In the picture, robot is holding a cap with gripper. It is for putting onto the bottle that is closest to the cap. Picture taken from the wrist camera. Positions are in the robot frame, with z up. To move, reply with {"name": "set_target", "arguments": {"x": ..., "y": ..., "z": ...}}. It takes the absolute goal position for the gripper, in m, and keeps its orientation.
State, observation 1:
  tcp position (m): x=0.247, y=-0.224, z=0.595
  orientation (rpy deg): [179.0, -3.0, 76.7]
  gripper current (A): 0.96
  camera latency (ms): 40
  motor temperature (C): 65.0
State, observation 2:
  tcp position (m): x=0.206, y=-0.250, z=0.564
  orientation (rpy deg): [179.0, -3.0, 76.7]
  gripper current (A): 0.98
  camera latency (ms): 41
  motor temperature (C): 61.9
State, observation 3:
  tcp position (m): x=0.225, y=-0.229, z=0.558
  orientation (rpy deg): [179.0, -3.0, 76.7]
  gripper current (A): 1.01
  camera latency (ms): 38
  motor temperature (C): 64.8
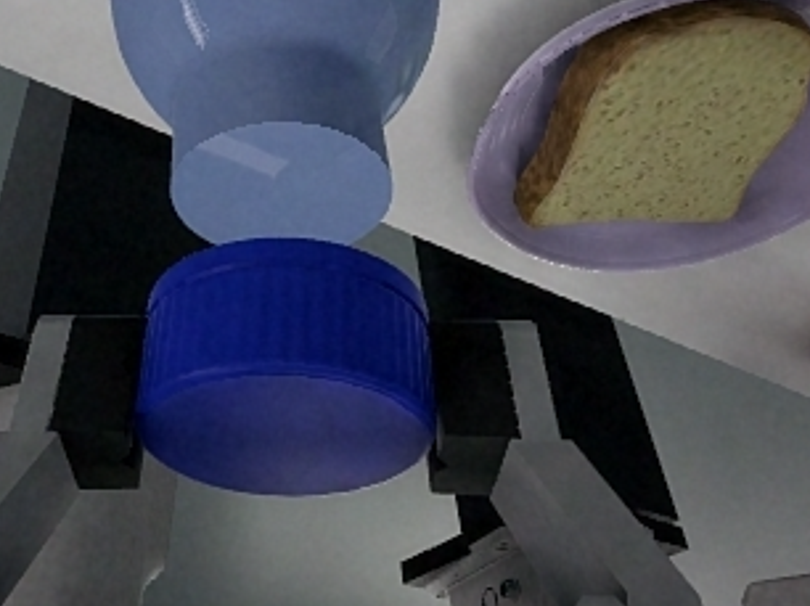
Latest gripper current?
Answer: 1.01 A
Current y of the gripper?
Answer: -0.229
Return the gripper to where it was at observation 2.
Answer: {"name": "set_target", "arguments": {"x": 0.206, "y": -0.250, "z": 0.564}}
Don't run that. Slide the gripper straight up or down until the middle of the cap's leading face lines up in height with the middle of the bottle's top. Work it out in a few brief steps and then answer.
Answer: Now at x=0.225, y=-0.229, z=0.558
Move by x=0.000, y=0.000, z=-0.016
x: 0.225 + 0.000 = 0.225
y: -0.229 + 0.000 = -0.229
z: 0.558 - 0.016 = 0.542
Final answer: {"name": "set_target", "arguments": {"x": 0.225, "y": -0.229, "z": 0.542}}
